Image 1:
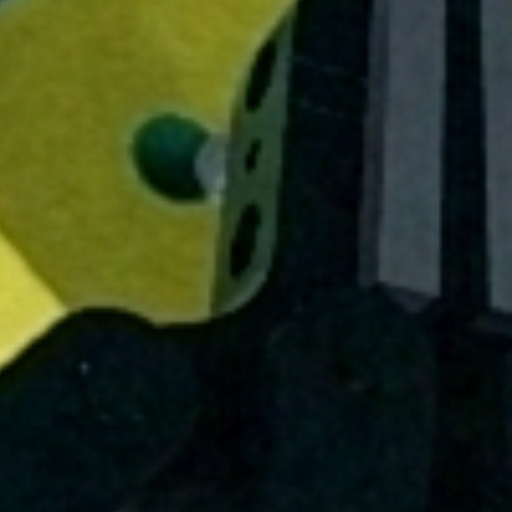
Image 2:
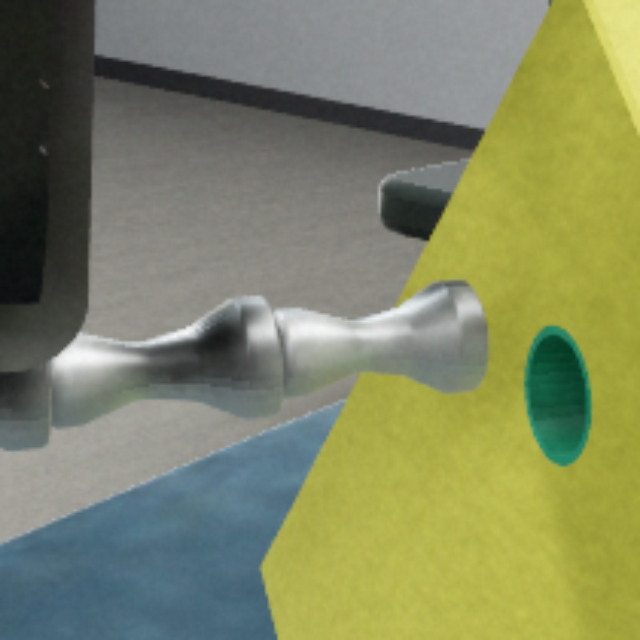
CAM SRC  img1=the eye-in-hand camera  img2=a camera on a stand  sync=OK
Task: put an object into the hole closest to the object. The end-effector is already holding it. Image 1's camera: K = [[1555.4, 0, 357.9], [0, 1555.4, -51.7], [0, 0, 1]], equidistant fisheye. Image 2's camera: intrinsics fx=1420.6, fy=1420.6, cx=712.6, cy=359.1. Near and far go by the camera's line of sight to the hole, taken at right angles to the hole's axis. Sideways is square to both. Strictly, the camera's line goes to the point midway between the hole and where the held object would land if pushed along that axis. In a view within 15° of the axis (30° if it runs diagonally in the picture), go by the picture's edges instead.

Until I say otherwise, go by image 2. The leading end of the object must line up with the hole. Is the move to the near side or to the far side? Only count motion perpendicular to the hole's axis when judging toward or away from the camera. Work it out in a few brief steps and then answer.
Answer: Image 2: leading end at [468, 335], hole at [556, 395]
Image 1: leading end at [233, 176], hole at [178, 159]
Let g be the gap along the axis, d the offset away from image 2's camera, and s the offset downward in image 2
s ≈ -5.9 mm
In image 2 it looks 7.1 mm out along the axis: 0.89 g + 0.46 d + 0.01 s = 7.1
In image 1 it looks 6.2 mm across the axis (right is positive): 0.69 d - 0.73 s = 6.2
Solving: g = 6.6 mm, d = 2.7 mm
=> near side
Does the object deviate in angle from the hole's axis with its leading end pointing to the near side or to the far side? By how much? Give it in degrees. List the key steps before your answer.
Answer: If it were straight, the object would be seen about 66° from end-on
It's seen about 66° from end-on
Its back end leans 66 - 66 = 0°
=> 0 degrees
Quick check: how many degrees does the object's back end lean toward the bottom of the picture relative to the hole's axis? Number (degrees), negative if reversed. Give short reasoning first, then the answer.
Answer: Leading end at [468, 335]
30 mm back along its center line: [100, 371]
If it were straight, that would be at [100, 361]
The difference has a component of 10.0 px toward the bottom of the picture
At about 13.26 px/mm, that's 10.0 / 13.26 = 0.8 mm
Its back end leans asin(0.8 / 30) = 2° that way, so its leading end points toward the top of the picture
=> 2
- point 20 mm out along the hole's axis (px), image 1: [241, 74]
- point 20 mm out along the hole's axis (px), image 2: [335, 417]
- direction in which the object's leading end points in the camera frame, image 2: [0.83, -0.10, 0.55]
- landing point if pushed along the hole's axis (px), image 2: [536, 330]
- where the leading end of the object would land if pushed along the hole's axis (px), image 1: [212, 201]
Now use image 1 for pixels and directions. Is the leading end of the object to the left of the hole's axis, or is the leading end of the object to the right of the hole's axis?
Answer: right
